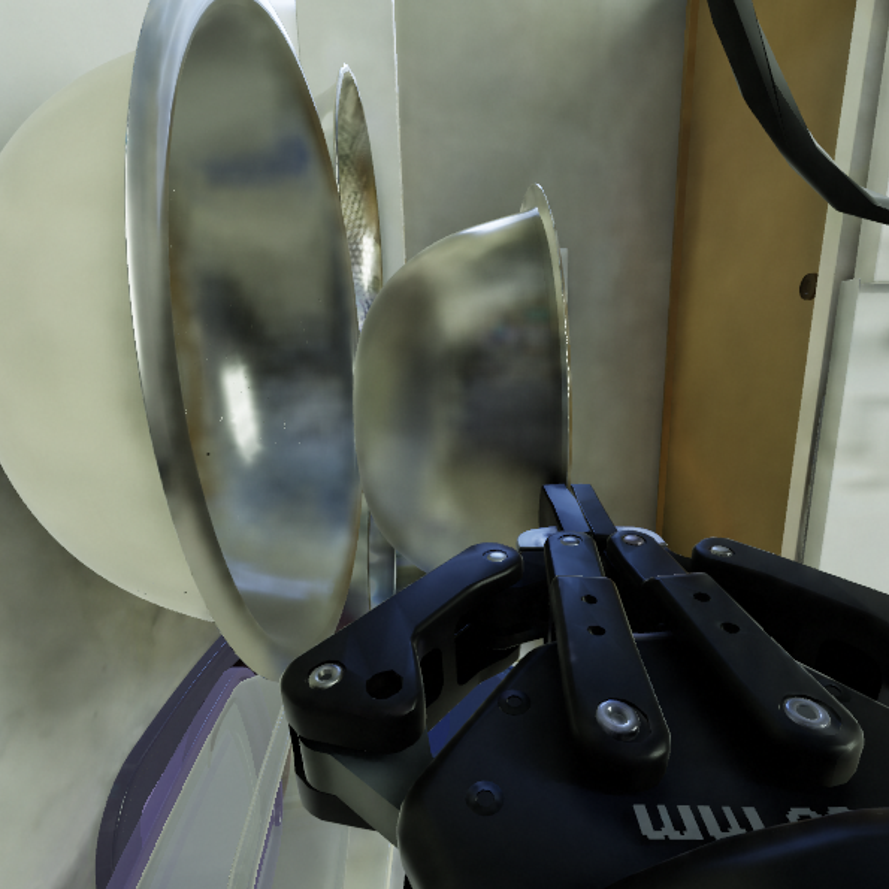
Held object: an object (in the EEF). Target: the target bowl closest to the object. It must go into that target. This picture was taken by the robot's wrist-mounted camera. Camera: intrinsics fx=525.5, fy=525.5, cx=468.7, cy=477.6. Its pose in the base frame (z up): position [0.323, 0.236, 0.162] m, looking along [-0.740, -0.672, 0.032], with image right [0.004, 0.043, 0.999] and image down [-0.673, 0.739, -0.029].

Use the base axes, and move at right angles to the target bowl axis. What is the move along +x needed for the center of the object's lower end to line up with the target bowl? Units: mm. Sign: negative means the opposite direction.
18.6
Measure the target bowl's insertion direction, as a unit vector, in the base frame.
[0.00, 0.00, -1.00]
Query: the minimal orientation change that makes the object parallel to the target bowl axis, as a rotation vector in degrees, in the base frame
[1, 0, 0]
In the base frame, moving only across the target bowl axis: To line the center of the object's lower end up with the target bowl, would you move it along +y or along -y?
-y
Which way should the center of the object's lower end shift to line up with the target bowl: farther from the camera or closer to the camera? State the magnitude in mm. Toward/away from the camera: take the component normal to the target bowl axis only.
Can't tell exactly from this view: probably between 2.0 mm farther and 13.0 mm farther. I'd look again from closer, or from another side.
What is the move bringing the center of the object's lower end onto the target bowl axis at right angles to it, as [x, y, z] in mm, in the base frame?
[18.6, -21.0, 0.0]
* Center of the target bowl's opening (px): (296, 365)
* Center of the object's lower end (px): (370, 422)
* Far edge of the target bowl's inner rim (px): (346, 374)
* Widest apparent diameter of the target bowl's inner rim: 615 px
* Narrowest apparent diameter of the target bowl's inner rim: 193 px
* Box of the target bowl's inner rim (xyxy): [142, 24, 347, 636]
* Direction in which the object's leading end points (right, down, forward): [-1.00, 0.03, -0.02]
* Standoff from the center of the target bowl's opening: 34.9 mm
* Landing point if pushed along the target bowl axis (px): (297, 424)
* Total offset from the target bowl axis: 28.1 mm
